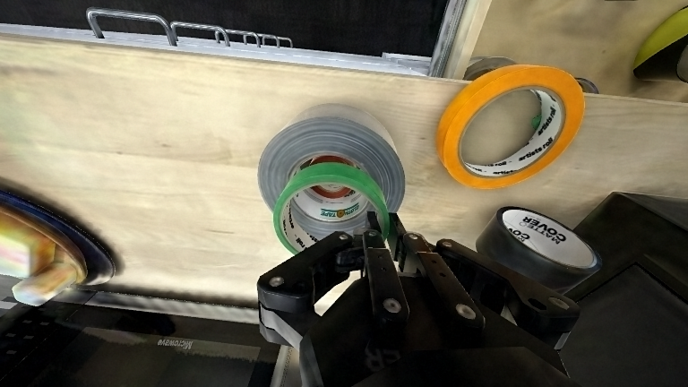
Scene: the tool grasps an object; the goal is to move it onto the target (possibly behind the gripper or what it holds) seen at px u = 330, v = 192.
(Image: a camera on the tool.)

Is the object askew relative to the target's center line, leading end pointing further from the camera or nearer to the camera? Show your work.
Leading end at [333, 209]
20 mm back along its center line: [331, 223]
If it were straight, that would be at [330, 225]
The difference has a component of 1.7 px nearer to the camera
At about 0.89 px/mm, that's 1.7 / 0.89 = 1.9 mm
Its back end leans asin(1.9 / 20) = 5° that way, so its leading end points further from the camera
=> Further
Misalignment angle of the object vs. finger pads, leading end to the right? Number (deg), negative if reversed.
0
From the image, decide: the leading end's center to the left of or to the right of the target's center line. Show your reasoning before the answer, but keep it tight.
Leading end at [333, 209], target at [330, 192]
Gap along the axis ≈ 19.4 mm
Pushed straight on, it lands at [335, 196]
Its miss has a component of 6.2 px to the right
Scale that way ≈ 1.04 px/mm
Offset = 6.2 / 1.04 = 6.0 mm
=> Right
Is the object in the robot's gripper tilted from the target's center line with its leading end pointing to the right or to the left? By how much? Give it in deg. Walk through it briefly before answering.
Leading end at [333, 209]
20 mm back along its center line: [331, 223]
If it were straight, that would be at [330, 225]
The difference has a component of 0.3 px to the right
At about 1.24 px/mm, that's 0.3 / 1.24 = 0.2 mm
Its back end leans asin(0.2 / 20) = 1° that way, so its leading end points to the left
=> Left, 1 degree
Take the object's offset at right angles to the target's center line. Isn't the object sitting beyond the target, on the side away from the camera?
Yes
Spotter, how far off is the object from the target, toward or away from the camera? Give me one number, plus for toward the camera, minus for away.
-3.4 mm
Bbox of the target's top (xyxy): [257, 117, 405, 242]
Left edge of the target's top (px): [256, 178]
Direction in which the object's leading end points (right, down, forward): [0.04, -0.50, 0.87]
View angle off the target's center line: 36 degrees
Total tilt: 6 degrees
